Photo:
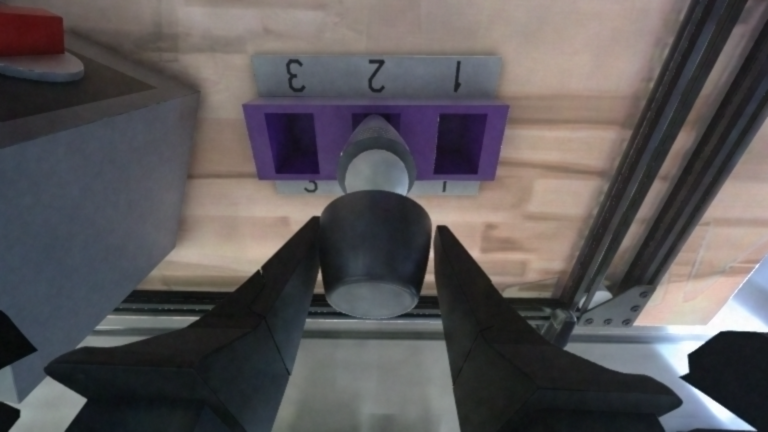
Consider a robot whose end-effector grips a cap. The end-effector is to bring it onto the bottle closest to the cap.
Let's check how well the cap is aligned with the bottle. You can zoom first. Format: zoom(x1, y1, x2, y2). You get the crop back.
zoom(290, 150, 470, 330)
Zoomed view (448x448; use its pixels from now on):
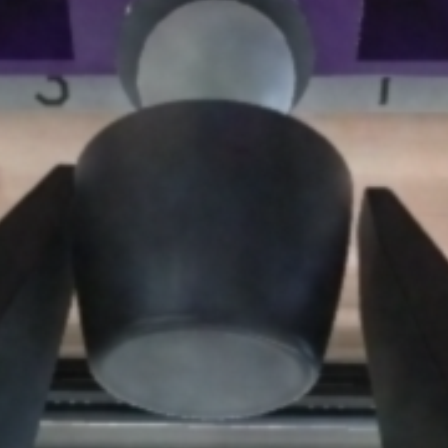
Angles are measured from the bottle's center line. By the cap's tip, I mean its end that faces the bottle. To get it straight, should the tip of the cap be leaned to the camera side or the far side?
Lean it 19° to the far side.
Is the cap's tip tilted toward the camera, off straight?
Yes.
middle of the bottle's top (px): (215, 114)
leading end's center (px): (213, 196)
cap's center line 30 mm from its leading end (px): (202, 369)
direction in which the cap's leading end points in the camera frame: [0.03, -0.76, 0.65]
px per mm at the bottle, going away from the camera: 4.6
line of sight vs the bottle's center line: 27 deg
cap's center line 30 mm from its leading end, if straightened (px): (208, 323)
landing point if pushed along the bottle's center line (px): (216, 115)
